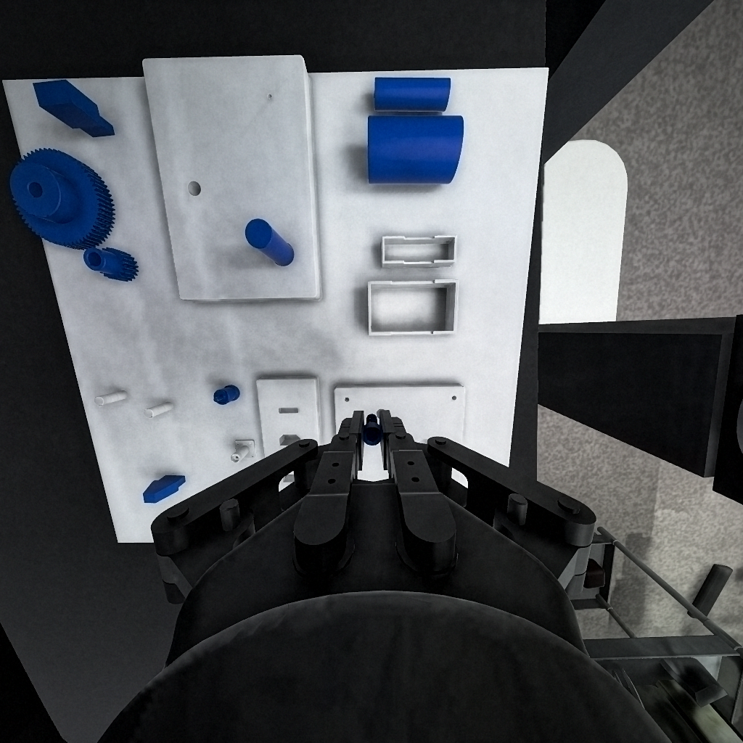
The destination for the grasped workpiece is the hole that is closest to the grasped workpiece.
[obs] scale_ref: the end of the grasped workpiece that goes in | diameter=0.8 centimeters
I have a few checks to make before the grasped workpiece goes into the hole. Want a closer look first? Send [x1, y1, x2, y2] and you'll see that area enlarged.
[330, 360, 430, 460]
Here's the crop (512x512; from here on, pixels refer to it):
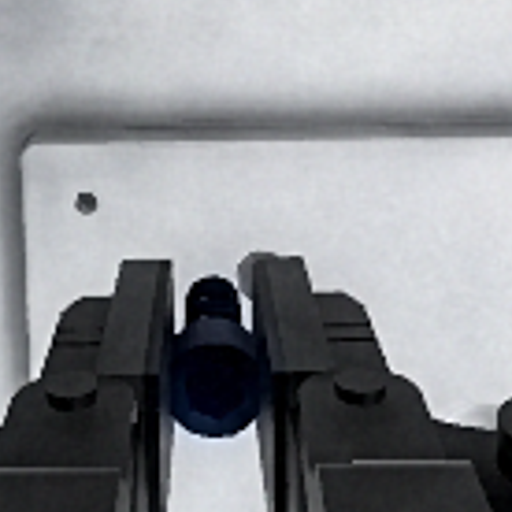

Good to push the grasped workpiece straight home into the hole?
Not yet. Shift the grasped workpiece 7.8 mm right and 6.4 mm farther from the camera. Then slide it straight in.

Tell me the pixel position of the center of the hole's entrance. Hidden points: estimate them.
[261, 276]

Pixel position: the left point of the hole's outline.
[234, 278]

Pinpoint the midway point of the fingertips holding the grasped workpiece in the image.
[214, 348]

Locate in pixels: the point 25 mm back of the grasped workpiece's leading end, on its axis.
[214, 379]

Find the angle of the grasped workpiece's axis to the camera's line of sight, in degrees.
22°

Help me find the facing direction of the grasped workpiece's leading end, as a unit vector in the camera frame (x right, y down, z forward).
[-0.01, -0.18, 0.98]

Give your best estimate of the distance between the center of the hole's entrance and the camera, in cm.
19.8 cm

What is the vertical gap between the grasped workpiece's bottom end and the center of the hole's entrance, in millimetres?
25.8 mm

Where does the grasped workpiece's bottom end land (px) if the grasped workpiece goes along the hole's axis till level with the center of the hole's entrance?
[213, 242]
